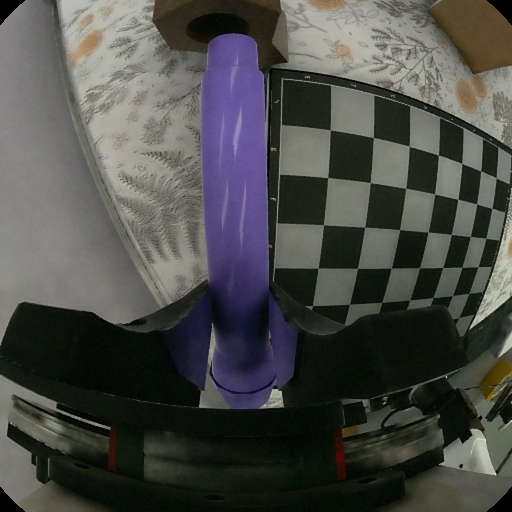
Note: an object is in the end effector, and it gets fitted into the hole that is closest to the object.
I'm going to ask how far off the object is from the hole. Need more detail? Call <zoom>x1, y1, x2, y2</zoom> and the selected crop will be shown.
<zoom>110, 0, 380, 270</zoom>
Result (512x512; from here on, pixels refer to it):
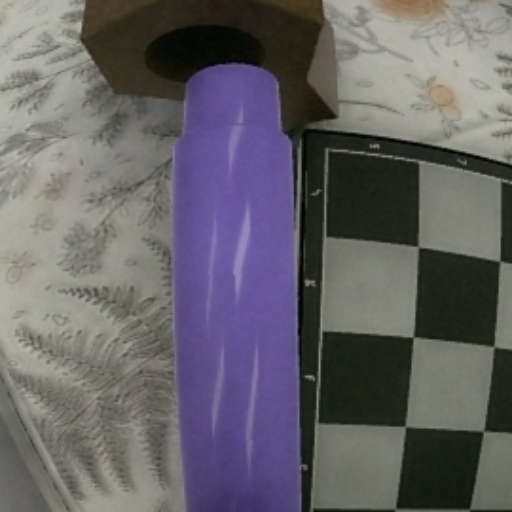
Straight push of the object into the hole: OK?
No. Shift the object 7.8 mm to the left and 6.8 mm away from the viewer. Then slide it straight in.
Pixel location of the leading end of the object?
(232, 83)
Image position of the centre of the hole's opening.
(204, 57)
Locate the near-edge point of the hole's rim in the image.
(203, 25)
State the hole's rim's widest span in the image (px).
122 px
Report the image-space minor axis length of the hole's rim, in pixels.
58 px
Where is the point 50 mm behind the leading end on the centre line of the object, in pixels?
(233, 248)
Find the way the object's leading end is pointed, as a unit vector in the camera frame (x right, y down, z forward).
[-0.02, -0.94, -0.35]
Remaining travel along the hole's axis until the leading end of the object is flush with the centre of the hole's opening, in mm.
14.6 mm
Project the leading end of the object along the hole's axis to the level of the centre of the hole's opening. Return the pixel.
(232, 44)
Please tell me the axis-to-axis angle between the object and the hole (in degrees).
1°
